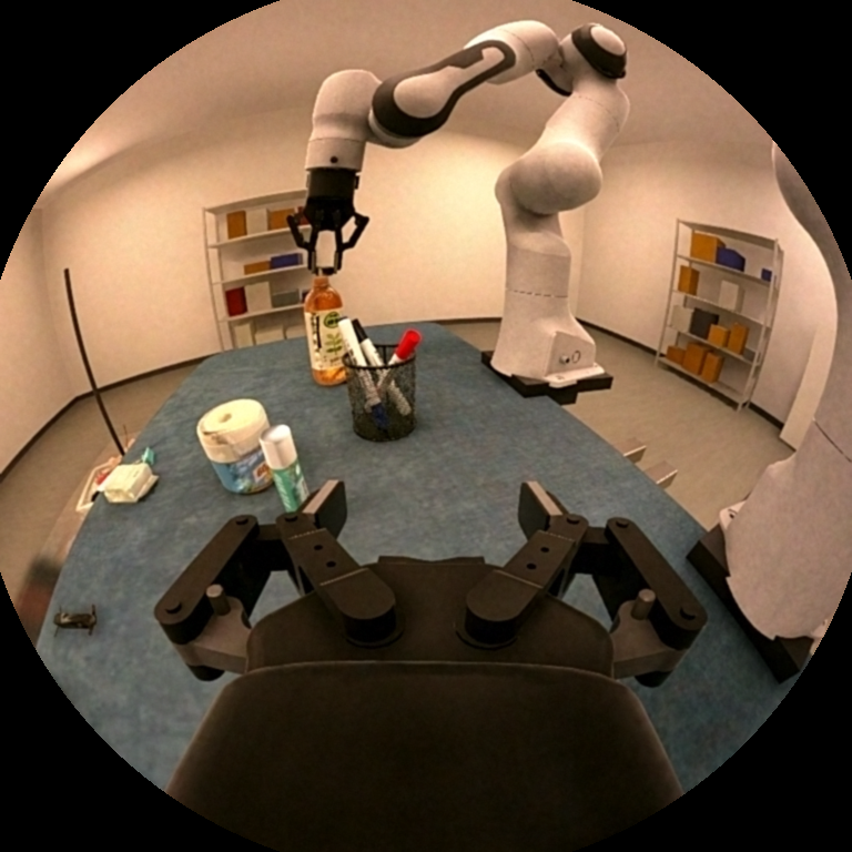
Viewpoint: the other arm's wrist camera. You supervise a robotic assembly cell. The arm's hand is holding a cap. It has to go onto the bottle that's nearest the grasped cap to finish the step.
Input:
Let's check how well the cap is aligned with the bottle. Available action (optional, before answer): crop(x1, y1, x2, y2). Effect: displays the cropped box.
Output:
crop(250, 220, 370, 340)
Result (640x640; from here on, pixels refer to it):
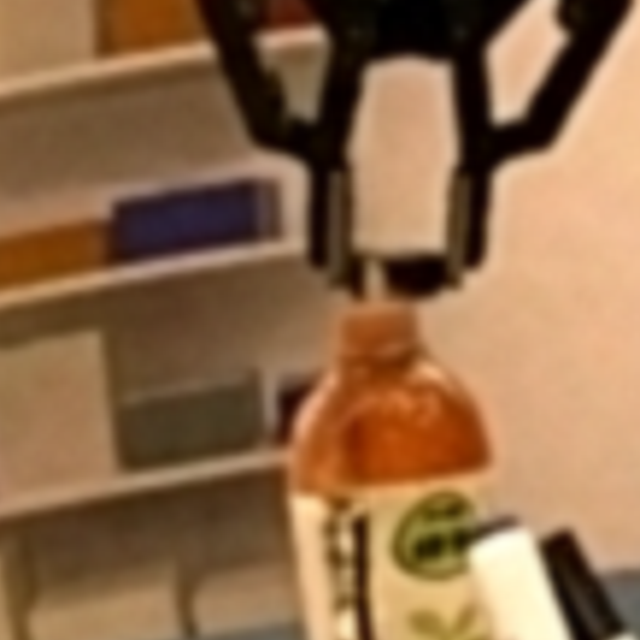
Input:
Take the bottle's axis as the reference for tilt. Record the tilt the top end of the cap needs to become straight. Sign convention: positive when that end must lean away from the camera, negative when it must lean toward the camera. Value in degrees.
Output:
7°
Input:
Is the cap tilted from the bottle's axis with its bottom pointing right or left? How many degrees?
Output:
Left, 6°
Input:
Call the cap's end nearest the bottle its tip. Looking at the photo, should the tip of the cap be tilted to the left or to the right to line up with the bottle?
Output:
To the right.
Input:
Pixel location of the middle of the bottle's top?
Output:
(377,308)
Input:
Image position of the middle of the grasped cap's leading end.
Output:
(395,296)
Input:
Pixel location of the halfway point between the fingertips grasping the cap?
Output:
(396,263)
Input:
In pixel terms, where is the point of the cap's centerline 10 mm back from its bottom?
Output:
(396,266)
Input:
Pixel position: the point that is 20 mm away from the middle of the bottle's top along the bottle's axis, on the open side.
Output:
(372,245)
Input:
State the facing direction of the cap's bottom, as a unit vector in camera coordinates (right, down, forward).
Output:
[-0.12, 0.80, 0.58]
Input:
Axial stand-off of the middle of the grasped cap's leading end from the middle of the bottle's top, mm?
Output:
2.4 mm
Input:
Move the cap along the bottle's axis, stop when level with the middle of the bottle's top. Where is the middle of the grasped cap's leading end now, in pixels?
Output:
(396,304)
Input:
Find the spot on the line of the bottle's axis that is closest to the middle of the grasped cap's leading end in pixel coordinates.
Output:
(376,301)
